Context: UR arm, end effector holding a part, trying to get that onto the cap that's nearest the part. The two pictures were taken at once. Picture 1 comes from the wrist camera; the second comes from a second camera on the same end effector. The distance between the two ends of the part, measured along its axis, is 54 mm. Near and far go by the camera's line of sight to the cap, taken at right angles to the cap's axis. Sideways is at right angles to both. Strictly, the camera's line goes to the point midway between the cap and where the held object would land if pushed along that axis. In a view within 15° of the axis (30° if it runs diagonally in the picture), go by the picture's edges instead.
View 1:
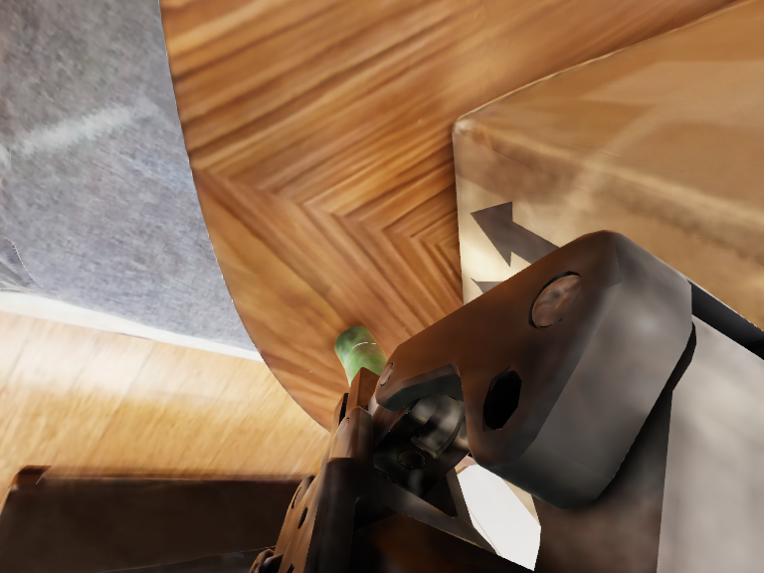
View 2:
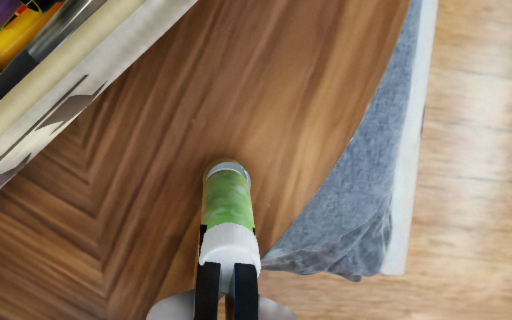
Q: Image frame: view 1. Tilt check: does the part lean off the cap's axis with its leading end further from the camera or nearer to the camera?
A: Further
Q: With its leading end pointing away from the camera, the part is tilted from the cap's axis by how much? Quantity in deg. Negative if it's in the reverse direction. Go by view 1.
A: +17.6
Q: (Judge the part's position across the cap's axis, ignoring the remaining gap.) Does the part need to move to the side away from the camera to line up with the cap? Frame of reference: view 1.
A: Yes
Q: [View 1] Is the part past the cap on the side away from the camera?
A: No
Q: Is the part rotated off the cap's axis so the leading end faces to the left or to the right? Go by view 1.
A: Right
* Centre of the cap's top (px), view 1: (360, 353)
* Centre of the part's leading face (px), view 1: (363, 357)
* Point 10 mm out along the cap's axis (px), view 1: (369, 368)
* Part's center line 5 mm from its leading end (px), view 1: (365, 362)
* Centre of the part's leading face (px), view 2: (226, 185)
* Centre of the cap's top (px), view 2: (226, 182)
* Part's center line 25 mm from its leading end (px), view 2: (226, 218)
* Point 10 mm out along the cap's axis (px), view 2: (229, 186)
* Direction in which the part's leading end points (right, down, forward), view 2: [-0.06, -0.42, 0.90]
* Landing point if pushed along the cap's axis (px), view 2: (225, 183)
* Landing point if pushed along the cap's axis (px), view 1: (359, 352)
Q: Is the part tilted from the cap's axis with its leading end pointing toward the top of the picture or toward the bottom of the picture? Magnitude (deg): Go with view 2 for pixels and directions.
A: Up, 17.0°
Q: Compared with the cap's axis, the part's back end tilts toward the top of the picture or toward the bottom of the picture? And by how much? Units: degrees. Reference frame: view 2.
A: Down, 17.0°
